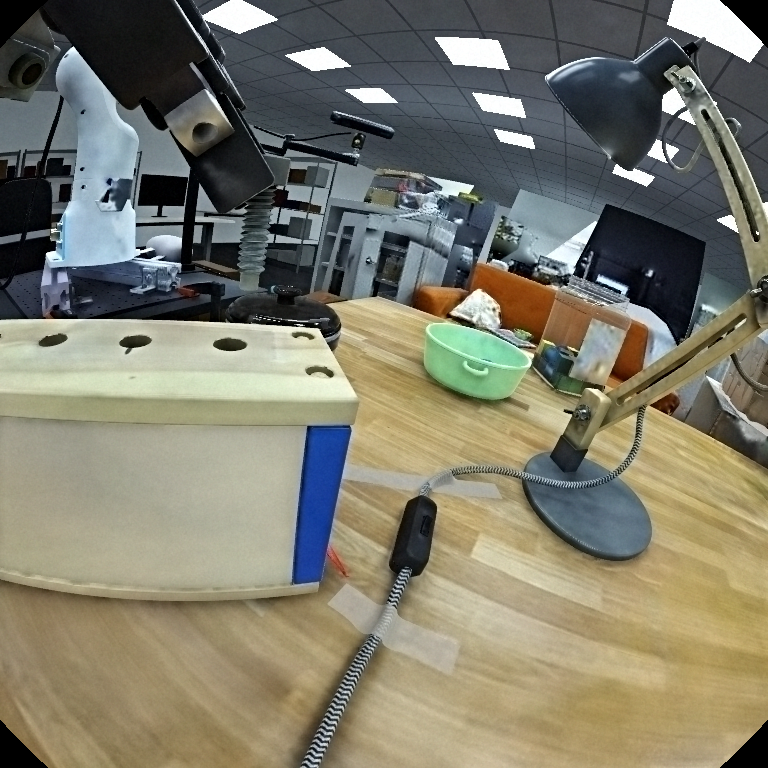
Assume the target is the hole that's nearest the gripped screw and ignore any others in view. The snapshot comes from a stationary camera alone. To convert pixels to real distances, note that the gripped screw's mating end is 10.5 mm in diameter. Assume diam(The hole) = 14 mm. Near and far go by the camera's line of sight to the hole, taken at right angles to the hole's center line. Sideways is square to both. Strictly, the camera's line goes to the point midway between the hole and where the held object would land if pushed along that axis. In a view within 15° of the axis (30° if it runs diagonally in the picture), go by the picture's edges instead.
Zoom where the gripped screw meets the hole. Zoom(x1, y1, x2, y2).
zoom(150, 200, 370, 420)
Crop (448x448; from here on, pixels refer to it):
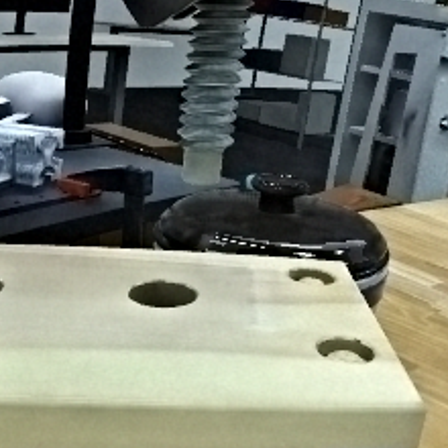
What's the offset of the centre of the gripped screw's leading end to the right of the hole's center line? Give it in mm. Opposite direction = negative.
+5.8
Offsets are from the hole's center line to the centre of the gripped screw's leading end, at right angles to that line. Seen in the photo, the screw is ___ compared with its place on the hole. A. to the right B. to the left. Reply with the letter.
A
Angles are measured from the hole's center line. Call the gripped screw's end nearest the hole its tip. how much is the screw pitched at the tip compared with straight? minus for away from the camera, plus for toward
-3°
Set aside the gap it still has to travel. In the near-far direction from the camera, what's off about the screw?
It's too far from the camera.
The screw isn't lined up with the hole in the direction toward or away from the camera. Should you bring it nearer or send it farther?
Nearer
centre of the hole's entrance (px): (162, 293)
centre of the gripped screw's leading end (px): (200, 180)
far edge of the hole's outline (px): (164, 280)
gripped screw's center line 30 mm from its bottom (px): (220, 26)
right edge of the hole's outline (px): (197, 294)
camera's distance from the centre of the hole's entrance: 14.6 cm
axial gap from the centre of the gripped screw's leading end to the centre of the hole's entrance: 22.2 mm
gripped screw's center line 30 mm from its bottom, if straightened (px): (222, 26)
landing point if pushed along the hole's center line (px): (191, 287)
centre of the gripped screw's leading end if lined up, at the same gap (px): (170, 183)
